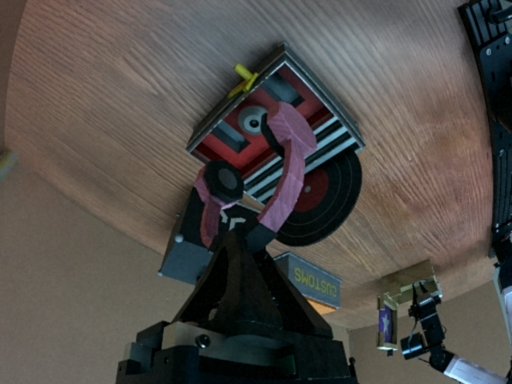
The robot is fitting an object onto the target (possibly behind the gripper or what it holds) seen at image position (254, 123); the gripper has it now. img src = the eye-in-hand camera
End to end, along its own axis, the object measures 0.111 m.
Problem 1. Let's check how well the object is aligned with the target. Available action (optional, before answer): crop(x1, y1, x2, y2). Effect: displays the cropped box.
crop(150, 90, 320, 260)
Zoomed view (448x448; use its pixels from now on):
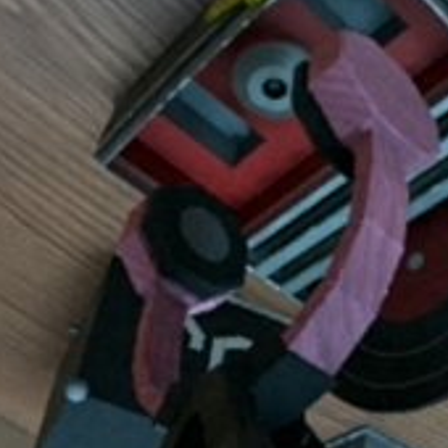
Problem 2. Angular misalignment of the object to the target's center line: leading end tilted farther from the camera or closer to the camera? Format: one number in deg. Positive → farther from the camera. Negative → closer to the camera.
0
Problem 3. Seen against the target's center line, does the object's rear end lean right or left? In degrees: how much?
0°
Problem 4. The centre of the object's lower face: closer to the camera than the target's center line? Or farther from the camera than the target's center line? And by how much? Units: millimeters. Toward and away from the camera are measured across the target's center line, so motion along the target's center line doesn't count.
Closer, 4.2 mm
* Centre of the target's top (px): (274, 89)
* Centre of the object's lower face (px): (272, 146)
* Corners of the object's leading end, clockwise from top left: (158, 207), (367, 33), (411, 77), (199, 236)
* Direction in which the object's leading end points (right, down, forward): [0.08, -0.73, 0.68]
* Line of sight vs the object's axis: 37°
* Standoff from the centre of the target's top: 46.3 mm
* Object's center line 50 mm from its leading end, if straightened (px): (259, 246)
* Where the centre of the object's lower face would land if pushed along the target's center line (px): (280, 81)
